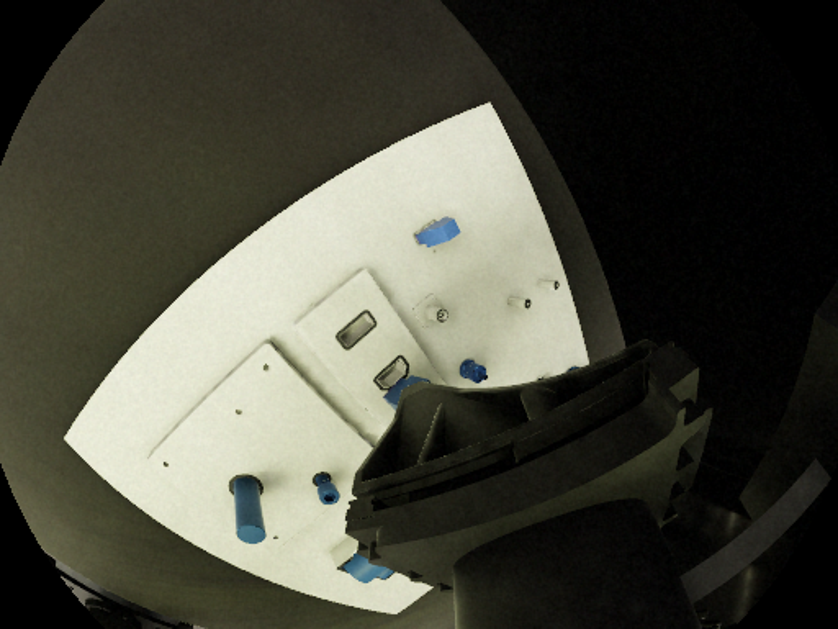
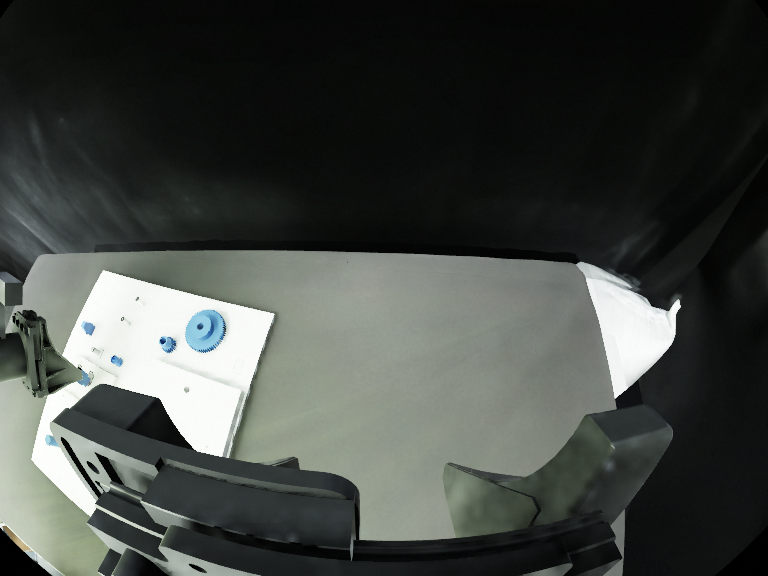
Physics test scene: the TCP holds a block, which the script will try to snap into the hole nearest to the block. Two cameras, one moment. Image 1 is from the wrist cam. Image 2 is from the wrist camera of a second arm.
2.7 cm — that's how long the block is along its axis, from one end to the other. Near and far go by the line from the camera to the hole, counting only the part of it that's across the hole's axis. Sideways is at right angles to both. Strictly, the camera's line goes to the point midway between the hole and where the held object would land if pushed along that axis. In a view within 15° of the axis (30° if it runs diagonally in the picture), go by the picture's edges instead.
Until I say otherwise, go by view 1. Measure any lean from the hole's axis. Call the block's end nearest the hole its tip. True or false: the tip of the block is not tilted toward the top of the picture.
True

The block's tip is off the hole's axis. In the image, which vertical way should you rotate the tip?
Up

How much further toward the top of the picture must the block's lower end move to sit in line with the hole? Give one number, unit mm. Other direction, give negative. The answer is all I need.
7.2

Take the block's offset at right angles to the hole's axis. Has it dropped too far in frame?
Yes
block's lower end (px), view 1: (395, 391)
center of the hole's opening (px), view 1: (393, 374)
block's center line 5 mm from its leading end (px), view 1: (399, 393)
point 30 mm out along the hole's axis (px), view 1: (417, 393)
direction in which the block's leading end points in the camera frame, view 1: [-0.60, 0.02, 0.80]
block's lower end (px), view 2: (87, 382)
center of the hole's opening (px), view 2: (89, 378)
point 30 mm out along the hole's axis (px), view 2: (77, 372)
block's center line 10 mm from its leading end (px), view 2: (83, 379)
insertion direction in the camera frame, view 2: [-0.03, 0.51, 0.86]
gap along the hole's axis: 6.7 mm
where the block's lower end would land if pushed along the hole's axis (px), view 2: (90, 383)
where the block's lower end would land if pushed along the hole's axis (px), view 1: (390, 387)
